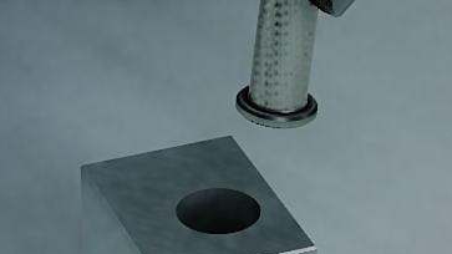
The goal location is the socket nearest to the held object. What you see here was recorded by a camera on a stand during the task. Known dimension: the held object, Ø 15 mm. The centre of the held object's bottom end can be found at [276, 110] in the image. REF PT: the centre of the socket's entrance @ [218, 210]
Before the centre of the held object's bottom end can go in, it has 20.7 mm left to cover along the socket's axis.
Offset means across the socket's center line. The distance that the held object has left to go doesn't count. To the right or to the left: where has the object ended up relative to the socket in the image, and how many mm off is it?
To the right, 10 mm
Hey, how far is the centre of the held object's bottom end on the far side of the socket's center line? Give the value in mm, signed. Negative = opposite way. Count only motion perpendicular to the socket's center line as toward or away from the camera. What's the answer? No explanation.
2
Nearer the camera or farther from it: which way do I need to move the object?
Nearer the camera.
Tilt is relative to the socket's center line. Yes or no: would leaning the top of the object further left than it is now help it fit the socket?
yes
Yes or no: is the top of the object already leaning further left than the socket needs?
no
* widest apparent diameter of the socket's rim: 85 px
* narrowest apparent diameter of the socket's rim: 46 px
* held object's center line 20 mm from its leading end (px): [288, 10]
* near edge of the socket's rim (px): [217, 234]
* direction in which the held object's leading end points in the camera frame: [-0.10, 0.86, 0.50]
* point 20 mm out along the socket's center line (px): [218, 118]
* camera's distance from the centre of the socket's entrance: 50.9 cm
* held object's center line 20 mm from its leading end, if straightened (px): [277, 13]
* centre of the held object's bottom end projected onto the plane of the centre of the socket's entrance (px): [274, 205]
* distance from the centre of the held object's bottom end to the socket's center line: 11 mm
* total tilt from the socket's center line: 7°
